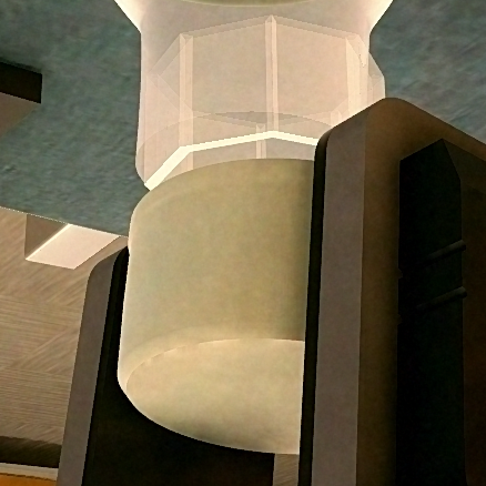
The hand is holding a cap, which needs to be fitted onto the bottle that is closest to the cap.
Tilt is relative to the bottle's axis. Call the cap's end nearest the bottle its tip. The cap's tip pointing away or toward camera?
away
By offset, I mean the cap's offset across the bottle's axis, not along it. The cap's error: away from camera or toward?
Toward the camera.
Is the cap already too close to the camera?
Yes
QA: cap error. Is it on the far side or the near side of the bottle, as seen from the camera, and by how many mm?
Near side, 6.8 mm
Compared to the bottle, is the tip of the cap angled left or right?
Right.
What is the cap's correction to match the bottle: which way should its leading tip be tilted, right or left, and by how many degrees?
Left, 4 degrees
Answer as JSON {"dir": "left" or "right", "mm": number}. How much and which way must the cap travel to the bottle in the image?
{"dir": "left", "mm": 2.0}
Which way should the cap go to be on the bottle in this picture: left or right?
left
